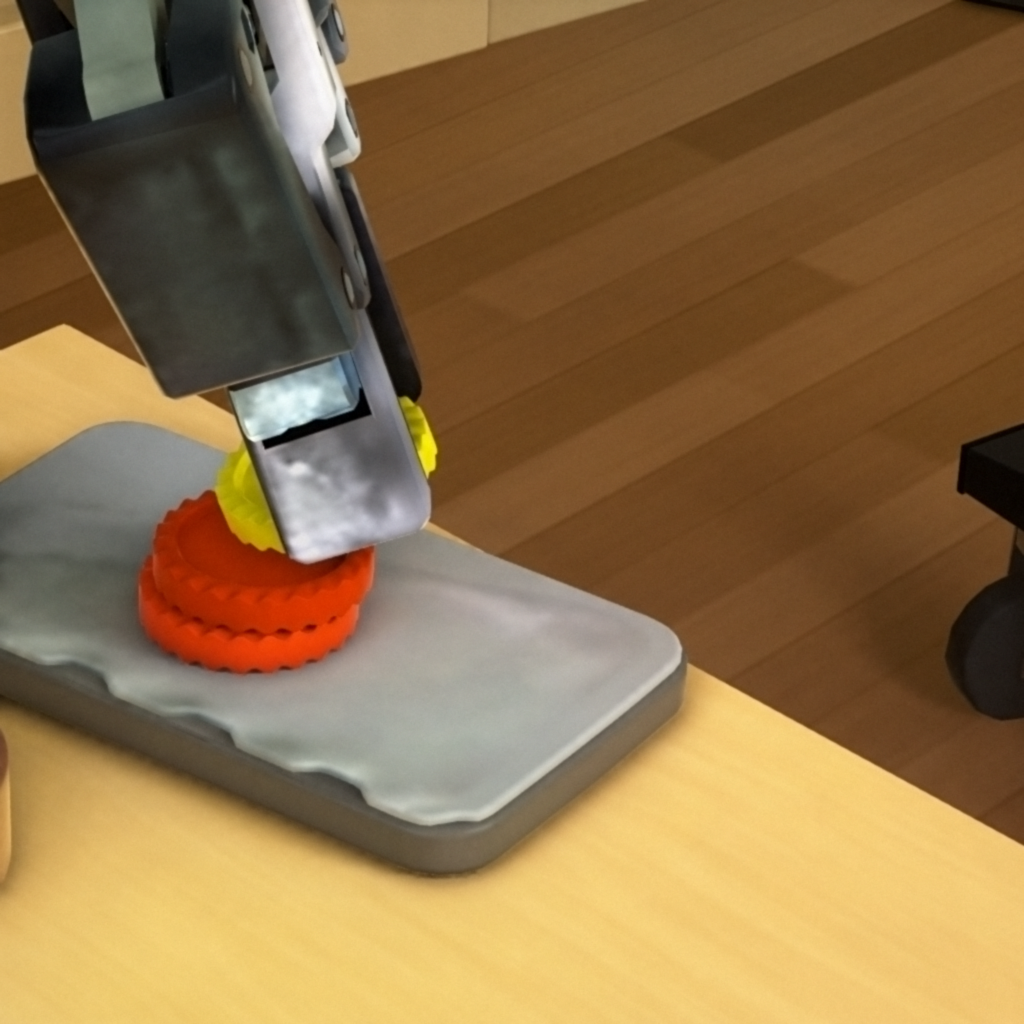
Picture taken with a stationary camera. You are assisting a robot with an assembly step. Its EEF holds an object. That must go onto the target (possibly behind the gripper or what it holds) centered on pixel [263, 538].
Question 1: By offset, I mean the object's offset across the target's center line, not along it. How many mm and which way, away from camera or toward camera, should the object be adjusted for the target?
1.3 mm toward the camera.

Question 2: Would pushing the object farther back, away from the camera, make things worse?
Yes

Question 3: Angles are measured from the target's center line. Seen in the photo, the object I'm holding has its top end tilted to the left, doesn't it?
Yes

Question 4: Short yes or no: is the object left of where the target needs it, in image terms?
No
